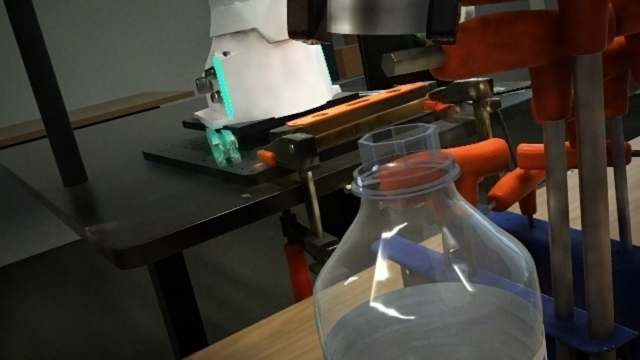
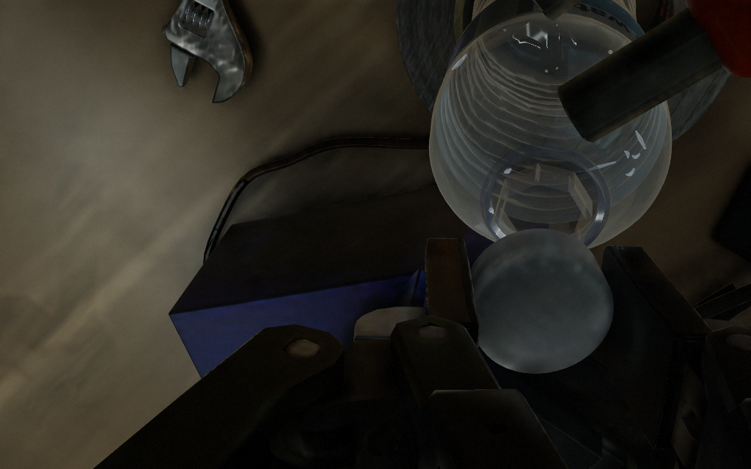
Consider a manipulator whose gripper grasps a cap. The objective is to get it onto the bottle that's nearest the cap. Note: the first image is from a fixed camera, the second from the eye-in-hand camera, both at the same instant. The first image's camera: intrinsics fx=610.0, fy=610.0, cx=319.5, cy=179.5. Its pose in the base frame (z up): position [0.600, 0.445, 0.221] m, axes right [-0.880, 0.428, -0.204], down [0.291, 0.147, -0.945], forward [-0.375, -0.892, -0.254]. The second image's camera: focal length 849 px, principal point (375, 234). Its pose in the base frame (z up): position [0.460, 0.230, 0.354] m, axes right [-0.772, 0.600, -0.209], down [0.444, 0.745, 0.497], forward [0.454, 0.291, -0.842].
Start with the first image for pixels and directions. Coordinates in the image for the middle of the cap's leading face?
(376, 31)
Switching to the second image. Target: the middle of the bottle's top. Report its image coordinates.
(541, 221)
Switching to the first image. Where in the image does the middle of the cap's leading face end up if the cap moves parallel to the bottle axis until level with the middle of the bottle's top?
(395, 133)
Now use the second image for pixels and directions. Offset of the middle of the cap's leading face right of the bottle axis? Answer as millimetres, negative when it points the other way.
0
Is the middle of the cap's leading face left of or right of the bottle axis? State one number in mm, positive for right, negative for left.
0
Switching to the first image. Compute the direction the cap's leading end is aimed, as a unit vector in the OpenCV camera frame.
[0.00, 0.95, 0.30]
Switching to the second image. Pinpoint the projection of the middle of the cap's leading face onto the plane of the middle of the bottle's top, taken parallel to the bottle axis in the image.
(539, 219)
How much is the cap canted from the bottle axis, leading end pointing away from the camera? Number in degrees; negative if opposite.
0
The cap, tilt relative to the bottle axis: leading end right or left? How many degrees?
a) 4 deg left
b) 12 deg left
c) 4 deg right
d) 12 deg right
b
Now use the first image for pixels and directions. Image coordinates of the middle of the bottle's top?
(396, 133)
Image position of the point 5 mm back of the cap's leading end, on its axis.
(377, 11)
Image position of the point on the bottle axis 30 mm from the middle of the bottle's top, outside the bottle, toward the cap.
(376, 21)
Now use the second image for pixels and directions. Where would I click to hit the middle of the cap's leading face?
(532, 288)
